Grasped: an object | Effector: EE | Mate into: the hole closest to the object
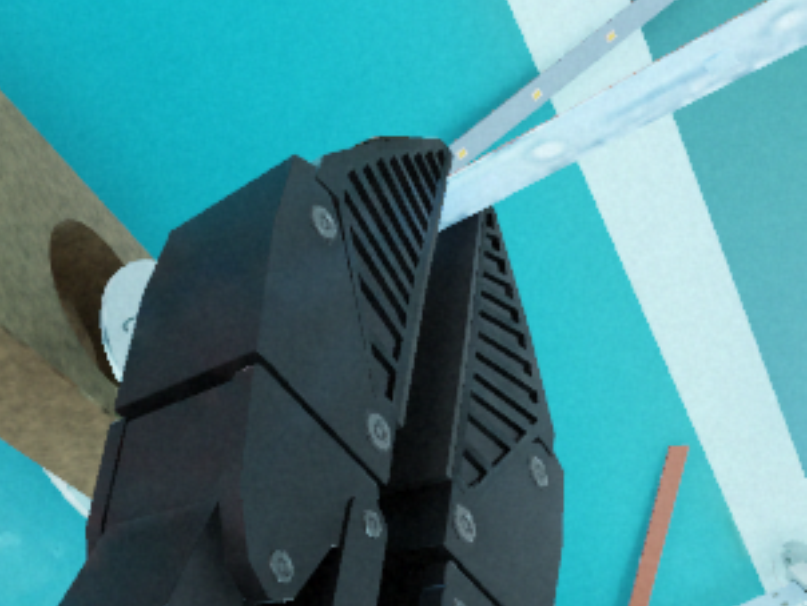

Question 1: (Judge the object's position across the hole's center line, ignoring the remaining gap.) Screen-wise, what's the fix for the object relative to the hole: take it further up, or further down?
Take it further up on the screen.
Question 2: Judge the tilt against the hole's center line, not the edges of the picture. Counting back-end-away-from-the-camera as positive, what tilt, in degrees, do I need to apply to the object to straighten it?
18 degrees
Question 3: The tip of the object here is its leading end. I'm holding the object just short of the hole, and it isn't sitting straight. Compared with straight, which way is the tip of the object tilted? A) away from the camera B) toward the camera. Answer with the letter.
A
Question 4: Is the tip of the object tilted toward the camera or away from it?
away
